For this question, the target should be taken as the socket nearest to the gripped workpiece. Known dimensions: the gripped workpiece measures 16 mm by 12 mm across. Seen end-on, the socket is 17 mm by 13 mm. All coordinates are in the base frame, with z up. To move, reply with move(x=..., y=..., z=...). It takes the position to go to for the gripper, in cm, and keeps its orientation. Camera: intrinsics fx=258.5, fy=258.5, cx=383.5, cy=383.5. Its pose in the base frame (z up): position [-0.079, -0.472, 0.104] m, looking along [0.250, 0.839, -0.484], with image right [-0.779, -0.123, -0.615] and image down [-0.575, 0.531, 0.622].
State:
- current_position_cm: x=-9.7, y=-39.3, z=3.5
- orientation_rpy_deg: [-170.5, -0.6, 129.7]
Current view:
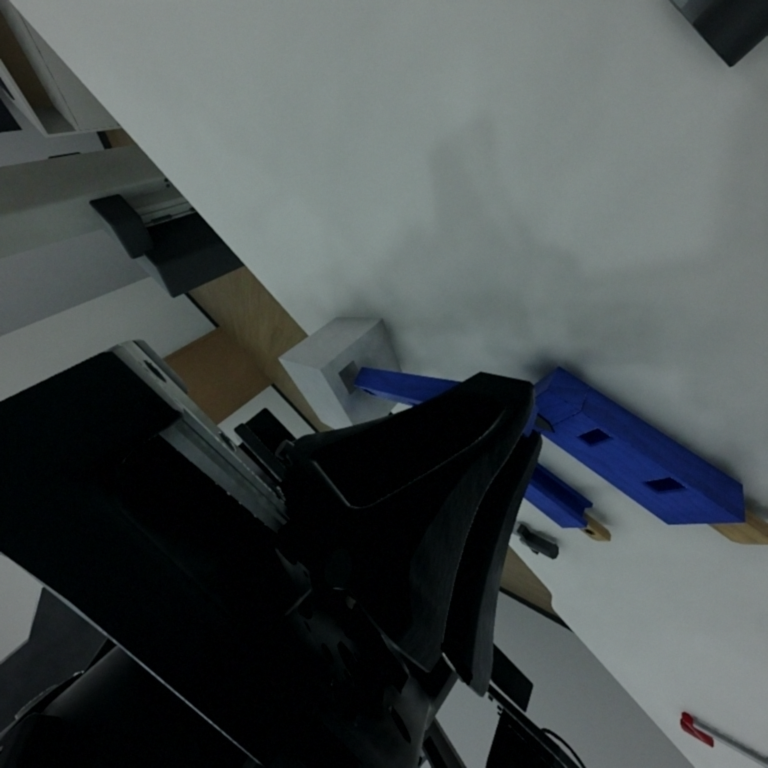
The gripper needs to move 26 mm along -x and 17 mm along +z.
move(x=-12.3, y=-39.3, z=5.2)
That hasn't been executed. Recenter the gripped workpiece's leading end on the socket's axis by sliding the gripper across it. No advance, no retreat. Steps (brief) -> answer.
Now at x=-9.7, y=-39.3, z=3.5
Move by x=0.4, y=-0.5, z=0.6
x: -9.7 + 0.4 = -9.3
y: -39.3 - 0.5 = -39.8
z: 3.5 + 0.6 = 4.1
Answer: move(x=-9.3, y=-39.8, z=4.1)
